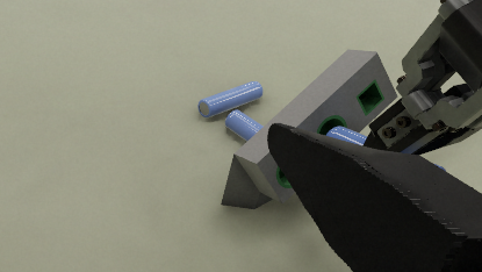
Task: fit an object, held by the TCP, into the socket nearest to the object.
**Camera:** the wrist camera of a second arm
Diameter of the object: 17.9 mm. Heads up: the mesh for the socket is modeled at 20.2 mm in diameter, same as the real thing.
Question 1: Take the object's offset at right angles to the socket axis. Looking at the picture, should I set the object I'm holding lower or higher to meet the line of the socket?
higher
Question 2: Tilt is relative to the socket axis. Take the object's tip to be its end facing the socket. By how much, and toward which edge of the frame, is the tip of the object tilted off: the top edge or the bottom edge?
6° toward the top edge
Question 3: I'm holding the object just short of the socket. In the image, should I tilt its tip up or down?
Down
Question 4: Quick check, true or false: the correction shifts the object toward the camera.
False
